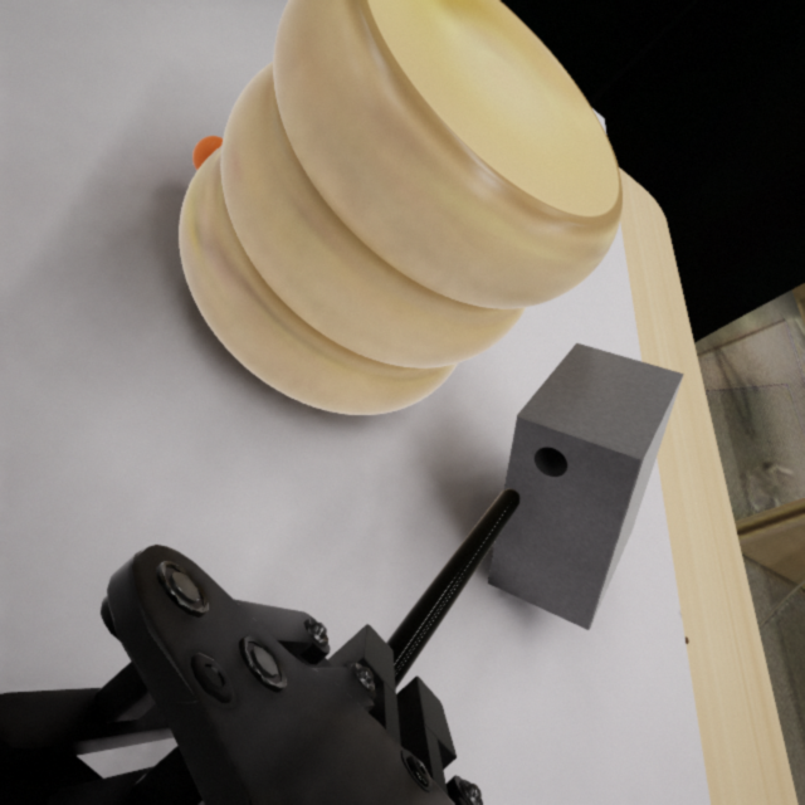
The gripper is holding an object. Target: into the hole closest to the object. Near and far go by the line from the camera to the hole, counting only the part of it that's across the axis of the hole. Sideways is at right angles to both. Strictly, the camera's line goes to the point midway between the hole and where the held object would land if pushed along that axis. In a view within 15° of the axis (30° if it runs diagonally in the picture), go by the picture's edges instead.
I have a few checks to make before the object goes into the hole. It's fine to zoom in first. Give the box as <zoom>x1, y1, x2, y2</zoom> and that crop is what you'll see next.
<zoom>460, 390, 620, 550</zoom>
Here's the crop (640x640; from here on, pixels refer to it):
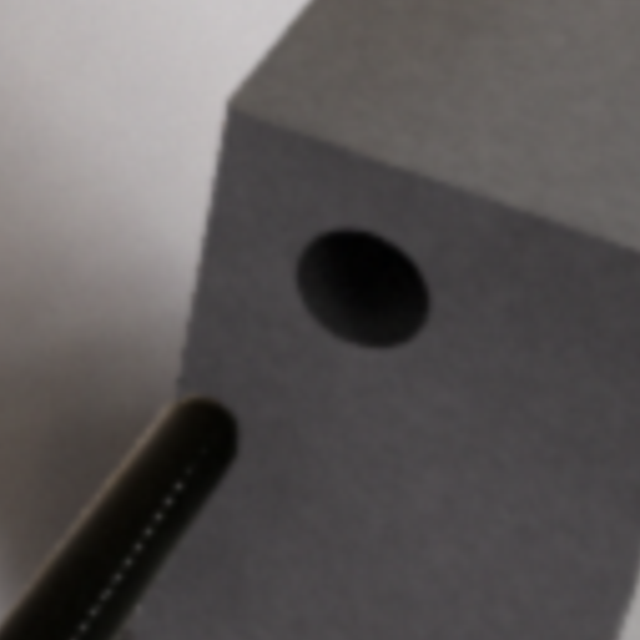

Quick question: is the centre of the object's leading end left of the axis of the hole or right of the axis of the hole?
left

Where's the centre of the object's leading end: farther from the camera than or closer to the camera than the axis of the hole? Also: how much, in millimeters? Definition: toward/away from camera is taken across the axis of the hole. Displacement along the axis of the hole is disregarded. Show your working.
Leading end at (213,415), hole at (361,289)
Gap along the axis ≈ 15.6 mm
Pushed straight in, it lands at (297,295)
Its miss has a component of 40.2 px farther from the camera
Scale that way ≈ 11.01 px/mm
Offset = 40.2 / 11.01 = 3.7 mm
=> farther, 3.7 mm

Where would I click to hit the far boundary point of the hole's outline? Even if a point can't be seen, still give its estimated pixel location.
(331,333)

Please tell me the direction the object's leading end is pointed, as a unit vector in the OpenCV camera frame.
[0.51, -0.44, 0.74]

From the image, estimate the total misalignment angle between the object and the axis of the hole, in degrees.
1°
